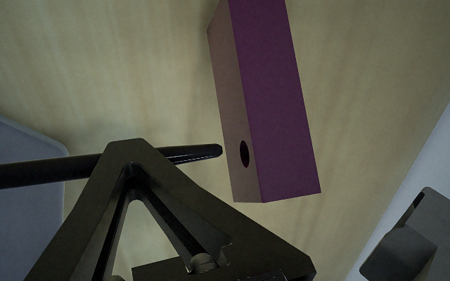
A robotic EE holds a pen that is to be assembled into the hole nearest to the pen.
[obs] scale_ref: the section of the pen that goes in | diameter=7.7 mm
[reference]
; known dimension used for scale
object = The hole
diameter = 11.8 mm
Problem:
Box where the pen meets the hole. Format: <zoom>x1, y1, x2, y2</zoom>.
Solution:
<zoom>140, 90, 250, 200</zoom>
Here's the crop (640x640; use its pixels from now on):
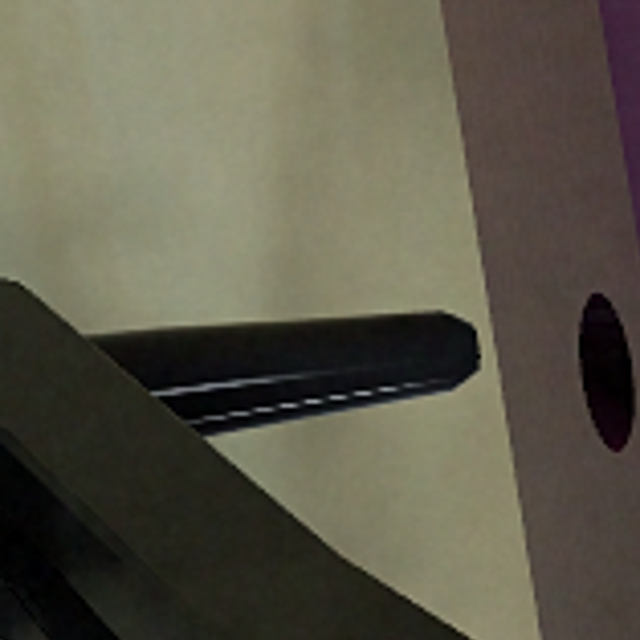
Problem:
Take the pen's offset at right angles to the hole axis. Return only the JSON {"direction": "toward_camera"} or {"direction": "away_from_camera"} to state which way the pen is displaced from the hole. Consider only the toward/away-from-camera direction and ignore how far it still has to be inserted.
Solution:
{"direction": "toward_camera"}
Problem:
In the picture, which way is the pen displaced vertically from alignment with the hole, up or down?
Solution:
Up
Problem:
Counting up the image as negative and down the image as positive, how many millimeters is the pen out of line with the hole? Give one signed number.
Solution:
-3.0 mm
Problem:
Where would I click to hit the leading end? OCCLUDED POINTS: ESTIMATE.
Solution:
(473, 347)
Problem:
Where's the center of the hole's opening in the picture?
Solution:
(606, 372)
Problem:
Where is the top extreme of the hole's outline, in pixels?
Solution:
(595, 292)
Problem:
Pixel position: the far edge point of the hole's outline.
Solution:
(581, 374)
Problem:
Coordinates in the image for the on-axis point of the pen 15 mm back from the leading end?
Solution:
(264, 373)
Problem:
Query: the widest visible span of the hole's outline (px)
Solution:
160 px
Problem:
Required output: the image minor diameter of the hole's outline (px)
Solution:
52 px
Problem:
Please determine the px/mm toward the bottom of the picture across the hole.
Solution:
13.5
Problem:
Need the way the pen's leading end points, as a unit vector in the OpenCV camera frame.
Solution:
[0.96, -0.11, 0.27]
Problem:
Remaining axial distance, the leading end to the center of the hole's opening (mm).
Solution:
10.9 mm
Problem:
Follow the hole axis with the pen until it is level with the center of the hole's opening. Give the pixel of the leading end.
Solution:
(618, 329)
